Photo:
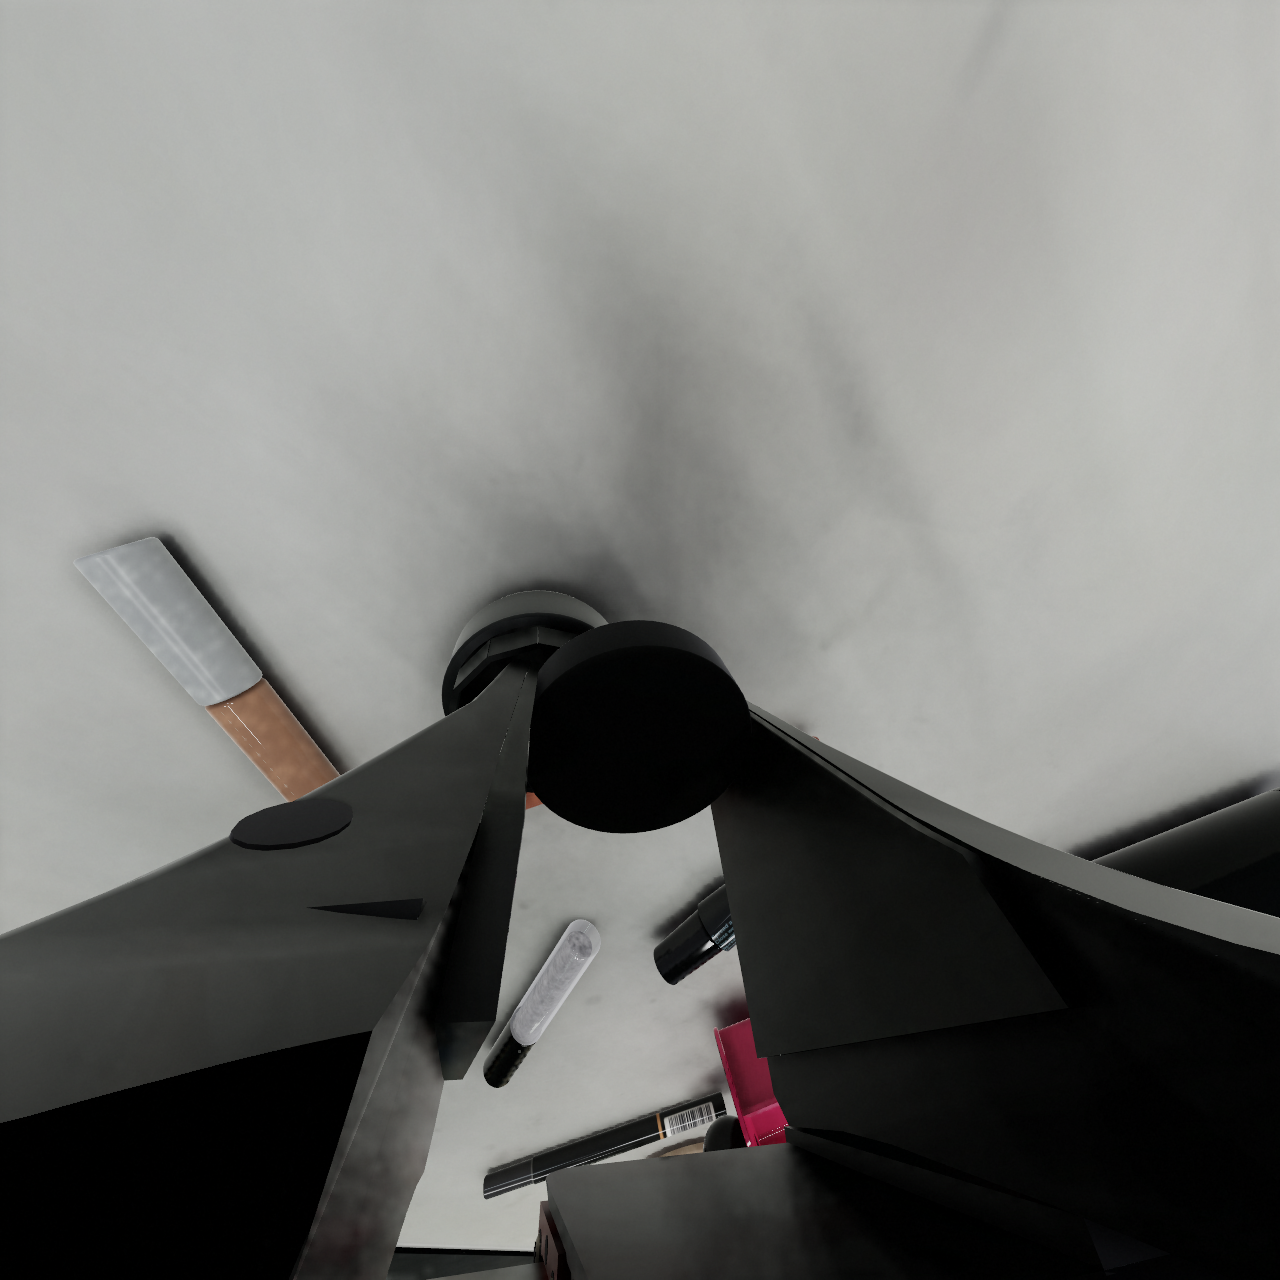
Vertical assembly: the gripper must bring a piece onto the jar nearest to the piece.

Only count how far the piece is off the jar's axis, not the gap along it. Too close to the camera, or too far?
Too close.

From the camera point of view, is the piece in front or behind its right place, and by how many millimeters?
In front, 1.1 mm

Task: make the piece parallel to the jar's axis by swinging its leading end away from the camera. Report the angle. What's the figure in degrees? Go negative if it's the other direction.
1

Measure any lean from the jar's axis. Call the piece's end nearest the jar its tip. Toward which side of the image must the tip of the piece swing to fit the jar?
Left
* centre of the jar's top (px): x=541, y=725
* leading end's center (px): x=632, y=714
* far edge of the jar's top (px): x=556, y=791
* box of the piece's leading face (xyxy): [525, 619, 732, 792]
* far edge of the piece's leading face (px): x=640, y=790
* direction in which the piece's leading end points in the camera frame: [-0.14, -0.44, 0.89]
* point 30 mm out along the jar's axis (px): x=542, y=827
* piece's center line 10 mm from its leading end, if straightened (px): x=641, y=741
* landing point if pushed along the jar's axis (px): x=628, y=704
